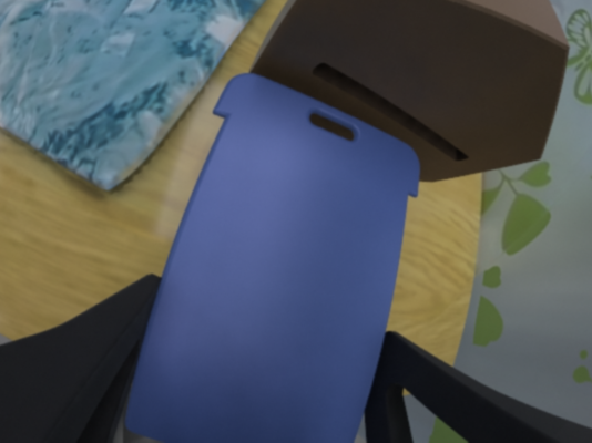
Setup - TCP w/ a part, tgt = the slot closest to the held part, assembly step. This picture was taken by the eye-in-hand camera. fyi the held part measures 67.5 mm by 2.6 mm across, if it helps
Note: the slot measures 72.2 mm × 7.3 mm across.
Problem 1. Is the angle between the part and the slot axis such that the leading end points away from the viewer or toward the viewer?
away
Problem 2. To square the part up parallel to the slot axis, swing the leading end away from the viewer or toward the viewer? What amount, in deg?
7 degrees toward
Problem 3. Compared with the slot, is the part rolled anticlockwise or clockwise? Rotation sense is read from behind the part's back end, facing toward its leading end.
anticlockwise
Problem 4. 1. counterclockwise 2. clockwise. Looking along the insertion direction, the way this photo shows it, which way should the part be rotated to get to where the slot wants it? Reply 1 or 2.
2
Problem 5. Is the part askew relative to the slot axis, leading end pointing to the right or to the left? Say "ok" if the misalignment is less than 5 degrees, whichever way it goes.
ok
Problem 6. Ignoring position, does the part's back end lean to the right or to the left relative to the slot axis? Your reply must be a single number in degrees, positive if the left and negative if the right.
-1
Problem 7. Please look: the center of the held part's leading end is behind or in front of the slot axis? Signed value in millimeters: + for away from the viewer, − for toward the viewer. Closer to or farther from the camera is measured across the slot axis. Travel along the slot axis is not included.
-8.1
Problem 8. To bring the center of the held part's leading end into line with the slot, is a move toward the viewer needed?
no
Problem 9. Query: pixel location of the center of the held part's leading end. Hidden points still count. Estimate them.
[336, 110]
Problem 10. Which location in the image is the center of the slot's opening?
[404, 119]
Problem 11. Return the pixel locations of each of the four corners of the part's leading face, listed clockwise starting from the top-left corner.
[250, 70], [412, 145], [407, 148], [249, 75]
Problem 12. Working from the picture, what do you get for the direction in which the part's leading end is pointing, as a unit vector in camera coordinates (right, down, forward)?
[0.25, -0.88, 0.41]
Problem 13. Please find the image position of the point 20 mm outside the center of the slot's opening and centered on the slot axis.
[397, 173]
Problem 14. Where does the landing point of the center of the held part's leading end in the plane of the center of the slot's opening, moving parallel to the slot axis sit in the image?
[340, 93]
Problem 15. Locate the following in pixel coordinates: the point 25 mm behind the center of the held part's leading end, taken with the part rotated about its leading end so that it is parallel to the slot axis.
[317, 184]
